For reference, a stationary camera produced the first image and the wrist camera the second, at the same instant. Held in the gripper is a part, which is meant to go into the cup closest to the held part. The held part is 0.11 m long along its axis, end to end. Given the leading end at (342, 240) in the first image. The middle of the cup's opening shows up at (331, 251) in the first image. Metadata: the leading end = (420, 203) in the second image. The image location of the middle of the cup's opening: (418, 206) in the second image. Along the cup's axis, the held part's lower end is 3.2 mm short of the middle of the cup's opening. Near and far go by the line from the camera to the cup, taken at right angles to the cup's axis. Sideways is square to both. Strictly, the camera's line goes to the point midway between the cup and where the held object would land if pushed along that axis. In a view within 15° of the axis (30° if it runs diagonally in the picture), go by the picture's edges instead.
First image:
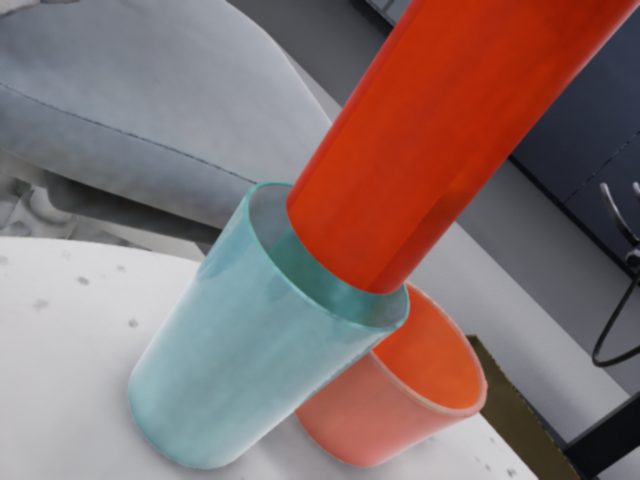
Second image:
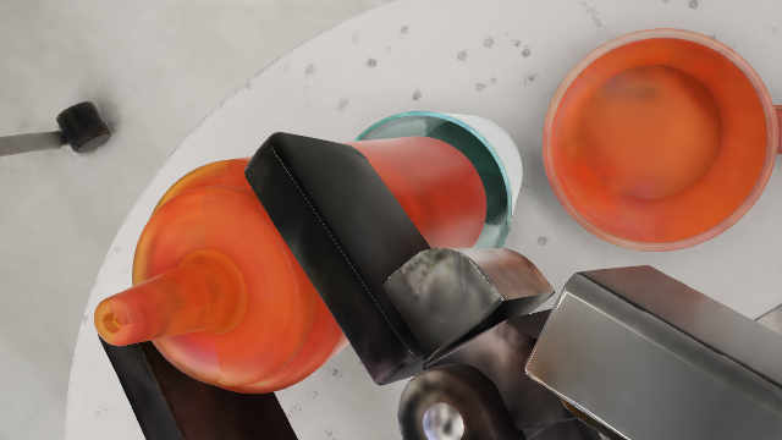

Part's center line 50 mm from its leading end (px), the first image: (493, 72)
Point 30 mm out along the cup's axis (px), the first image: (414, 156)
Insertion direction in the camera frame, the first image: [-0.58, 0.68, 0.44]
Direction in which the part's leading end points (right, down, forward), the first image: [-0.58, 0.67, 0.46]
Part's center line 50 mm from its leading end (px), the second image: (353, 250)
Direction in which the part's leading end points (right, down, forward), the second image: [0.29, -0.19, 0.94]
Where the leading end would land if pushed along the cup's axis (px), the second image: (423, 201)
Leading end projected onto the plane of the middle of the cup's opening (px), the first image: (334, 249)
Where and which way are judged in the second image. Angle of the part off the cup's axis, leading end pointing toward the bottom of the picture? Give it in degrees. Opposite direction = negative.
-1
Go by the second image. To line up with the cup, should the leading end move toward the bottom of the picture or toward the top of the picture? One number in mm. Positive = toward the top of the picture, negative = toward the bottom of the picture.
-1.1
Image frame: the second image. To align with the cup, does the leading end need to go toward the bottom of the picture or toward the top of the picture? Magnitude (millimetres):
Down, 1.1 mm
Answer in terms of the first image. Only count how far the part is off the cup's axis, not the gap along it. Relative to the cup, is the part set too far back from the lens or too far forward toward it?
Too far back from the lens, 1.7 mm.
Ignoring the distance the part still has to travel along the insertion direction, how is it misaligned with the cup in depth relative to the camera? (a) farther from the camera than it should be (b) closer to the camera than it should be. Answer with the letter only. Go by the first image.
a
